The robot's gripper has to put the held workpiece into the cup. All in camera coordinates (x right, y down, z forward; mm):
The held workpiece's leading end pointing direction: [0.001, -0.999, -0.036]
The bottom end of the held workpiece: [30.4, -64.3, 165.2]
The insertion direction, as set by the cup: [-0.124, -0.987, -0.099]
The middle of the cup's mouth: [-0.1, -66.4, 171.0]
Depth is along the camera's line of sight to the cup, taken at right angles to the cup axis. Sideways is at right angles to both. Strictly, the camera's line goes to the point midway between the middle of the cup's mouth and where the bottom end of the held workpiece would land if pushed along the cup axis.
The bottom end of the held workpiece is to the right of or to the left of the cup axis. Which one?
Right
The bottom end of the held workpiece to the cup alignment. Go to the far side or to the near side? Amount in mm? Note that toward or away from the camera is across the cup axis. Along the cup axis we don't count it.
Far side, 2.3 mm
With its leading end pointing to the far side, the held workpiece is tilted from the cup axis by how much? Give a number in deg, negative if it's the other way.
5
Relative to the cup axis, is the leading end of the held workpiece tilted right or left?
Right
